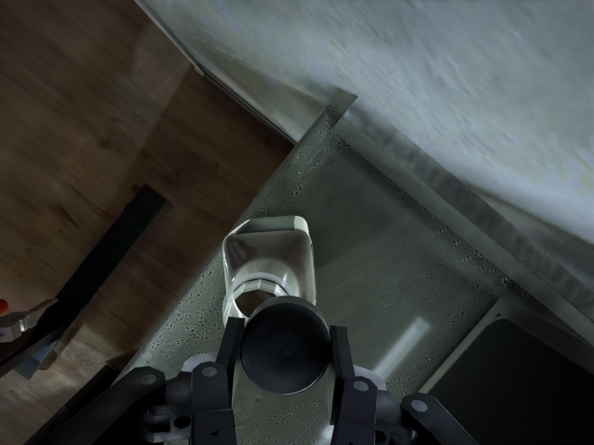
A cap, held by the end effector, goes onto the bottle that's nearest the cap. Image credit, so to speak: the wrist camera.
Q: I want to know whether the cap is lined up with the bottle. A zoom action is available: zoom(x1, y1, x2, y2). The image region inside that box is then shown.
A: zoom(180, 225, 400, 445)
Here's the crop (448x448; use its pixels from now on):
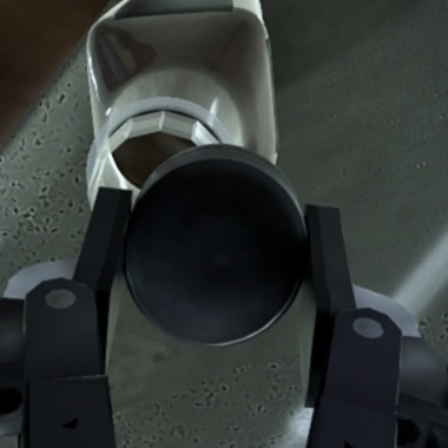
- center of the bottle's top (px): [158, 194]
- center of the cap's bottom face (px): [216, 230]
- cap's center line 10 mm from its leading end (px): [216, 244]
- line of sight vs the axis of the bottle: 19 degrees
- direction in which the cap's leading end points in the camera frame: [-0.02, -0.01, 1.00]
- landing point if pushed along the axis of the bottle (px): [217, 207]

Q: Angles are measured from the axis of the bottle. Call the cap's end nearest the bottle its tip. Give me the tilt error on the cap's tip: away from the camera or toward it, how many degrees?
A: Away from the camera, 5°

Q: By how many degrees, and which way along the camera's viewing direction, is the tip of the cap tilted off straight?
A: 5° away from the camera

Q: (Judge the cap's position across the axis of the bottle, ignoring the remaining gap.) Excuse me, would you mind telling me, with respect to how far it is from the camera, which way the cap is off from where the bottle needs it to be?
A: Too far from the camera
